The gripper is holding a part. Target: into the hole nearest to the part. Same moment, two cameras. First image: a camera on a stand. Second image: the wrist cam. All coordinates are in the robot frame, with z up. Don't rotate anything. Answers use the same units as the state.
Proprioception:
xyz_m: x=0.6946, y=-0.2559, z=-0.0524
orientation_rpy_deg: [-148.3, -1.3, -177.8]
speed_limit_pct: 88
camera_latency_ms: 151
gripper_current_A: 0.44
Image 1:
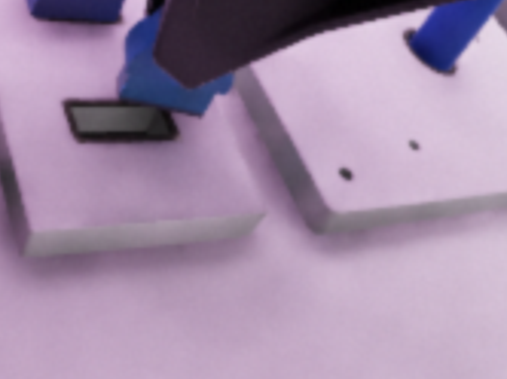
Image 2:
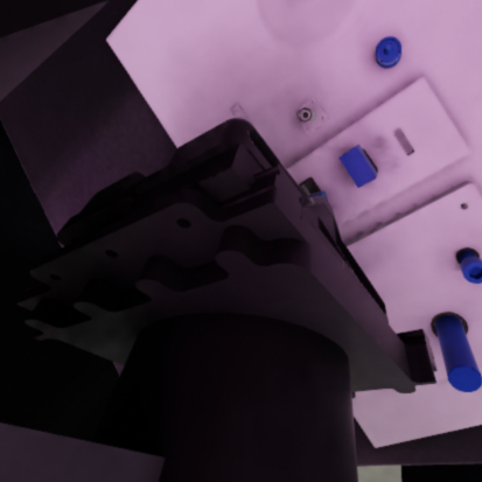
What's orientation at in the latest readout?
[-148.3, -1.3, -177.8]

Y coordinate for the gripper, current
-0.2559 m
